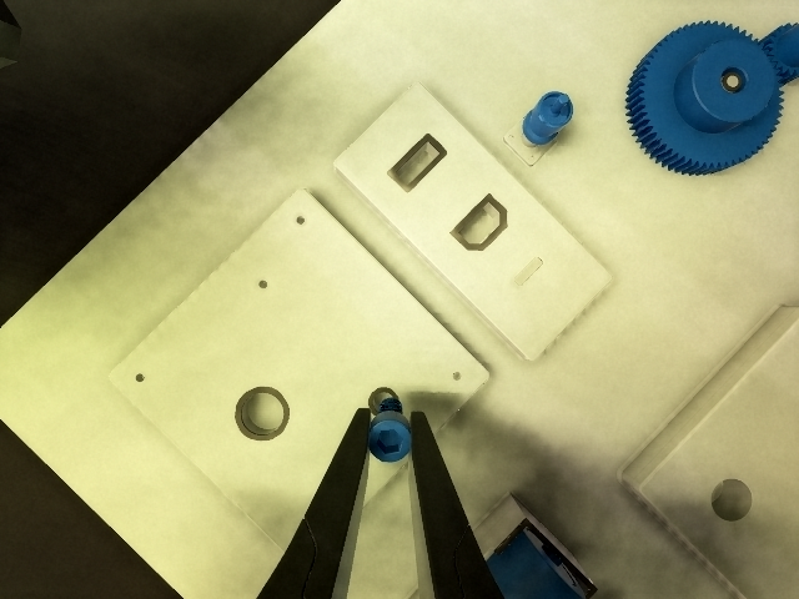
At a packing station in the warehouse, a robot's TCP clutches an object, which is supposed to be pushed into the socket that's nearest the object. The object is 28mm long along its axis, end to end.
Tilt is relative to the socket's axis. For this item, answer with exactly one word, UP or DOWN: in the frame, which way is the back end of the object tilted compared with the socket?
DOWN
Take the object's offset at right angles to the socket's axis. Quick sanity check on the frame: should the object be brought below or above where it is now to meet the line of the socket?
Below
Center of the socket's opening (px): (383, 403)
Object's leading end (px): (391, 408)
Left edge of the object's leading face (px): (379, 408)
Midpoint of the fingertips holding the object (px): (385, 416)
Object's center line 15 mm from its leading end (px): (390, 424)
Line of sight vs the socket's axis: 14 degrees
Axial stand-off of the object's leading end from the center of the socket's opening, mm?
Can't tell exactly from nearly end-on: about 9 to 26 mm. A look from the side would help.
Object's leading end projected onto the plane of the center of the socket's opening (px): (390, 396)
